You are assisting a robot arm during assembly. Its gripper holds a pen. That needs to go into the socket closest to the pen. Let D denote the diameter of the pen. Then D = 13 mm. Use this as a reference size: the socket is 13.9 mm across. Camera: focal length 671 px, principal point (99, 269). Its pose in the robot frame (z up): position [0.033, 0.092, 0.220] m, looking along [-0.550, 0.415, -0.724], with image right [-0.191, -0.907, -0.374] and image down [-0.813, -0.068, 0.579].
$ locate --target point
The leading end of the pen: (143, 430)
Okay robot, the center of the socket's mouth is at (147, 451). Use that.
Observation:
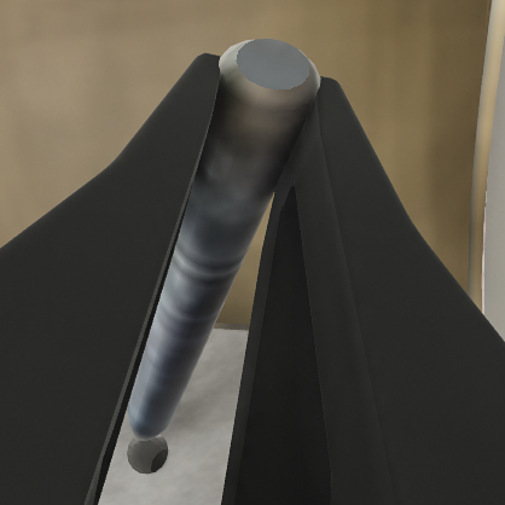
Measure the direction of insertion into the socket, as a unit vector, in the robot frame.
[-0.89, -0.06, -0.46]
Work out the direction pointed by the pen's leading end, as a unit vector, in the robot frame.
[-0.88, 0.37, -0.30]
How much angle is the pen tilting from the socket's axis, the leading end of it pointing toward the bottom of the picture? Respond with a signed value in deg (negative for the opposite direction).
+1
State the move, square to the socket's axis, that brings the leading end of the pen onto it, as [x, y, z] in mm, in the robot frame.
[-2.1, 0.7, 4.1]
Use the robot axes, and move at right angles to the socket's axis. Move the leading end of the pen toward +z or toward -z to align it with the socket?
+z
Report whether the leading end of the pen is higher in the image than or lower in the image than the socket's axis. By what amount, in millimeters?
4 mm higher
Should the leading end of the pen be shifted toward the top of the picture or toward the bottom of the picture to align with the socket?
down
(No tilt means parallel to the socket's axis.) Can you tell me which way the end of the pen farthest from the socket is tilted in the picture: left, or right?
Right
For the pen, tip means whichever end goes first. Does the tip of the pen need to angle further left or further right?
Further right
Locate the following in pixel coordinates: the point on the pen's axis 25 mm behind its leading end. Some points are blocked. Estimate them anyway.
(153, 403)
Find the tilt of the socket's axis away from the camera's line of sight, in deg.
24
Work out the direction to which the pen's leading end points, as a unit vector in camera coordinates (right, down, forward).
[-0.05, 0.52, 0.86]
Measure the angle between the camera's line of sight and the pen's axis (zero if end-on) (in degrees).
19
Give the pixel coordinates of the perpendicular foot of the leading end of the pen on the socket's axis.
(138, 445)
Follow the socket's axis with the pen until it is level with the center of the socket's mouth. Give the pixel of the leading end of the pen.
(152, 438)
